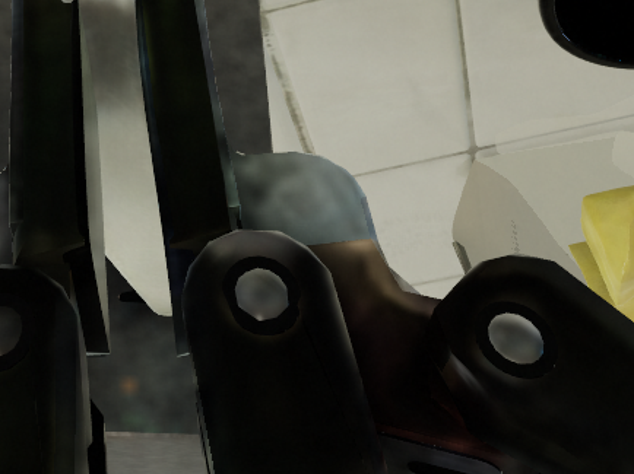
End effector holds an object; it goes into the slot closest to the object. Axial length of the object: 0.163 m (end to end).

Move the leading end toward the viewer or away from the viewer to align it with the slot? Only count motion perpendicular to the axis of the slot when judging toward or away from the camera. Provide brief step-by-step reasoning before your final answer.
Leading end at (170, 314), slot at (150, 296)
Gap along the axis ≈ 2.9 mm
Pushed straight in, it lands at (168, 321)
Its miss has a component of 18.7 px toward the viewer
Scale that way ≈ 5.43 px/mm
Offset = 18.7 / 5.43 = 3.4 mm
Answer: Away

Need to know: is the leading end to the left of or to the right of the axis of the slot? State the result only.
Right

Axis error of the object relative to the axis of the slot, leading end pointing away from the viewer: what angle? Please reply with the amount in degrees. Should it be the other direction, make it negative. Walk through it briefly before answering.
Leading end at (170, 314)
50 mm back along its center line: (145, 169)
If it were straight, that would be at (216, 163)
The difference has a component of 21.7 px toward the viewer
At about 6.33 px/mm, that's 21.7 / 6.33 = 3.4 mm
Its tail end leans asin(3.4 / 50) = 4° that way, so its leading end points away from the viewer
Answer: +4

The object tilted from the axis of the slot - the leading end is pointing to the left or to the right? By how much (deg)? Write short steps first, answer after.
Leading end at (170, 314)
50 mm back along its center line: (145, 169)
If it were straight, that would be at (216, 163)
The difference has a component of 66.6 px to the left
At about 7.38 px/mm, that's 66.6 / 7.38 = 9.0 mm
Its tail end leans asin(9.0 / 50) = 10° that way, so its leading end points to the right
Answer: Right, 10 degrees

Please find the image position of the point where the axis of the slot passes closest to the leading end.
(152, 289)

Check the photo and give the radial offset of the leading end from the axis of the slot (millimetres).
5.4 mm
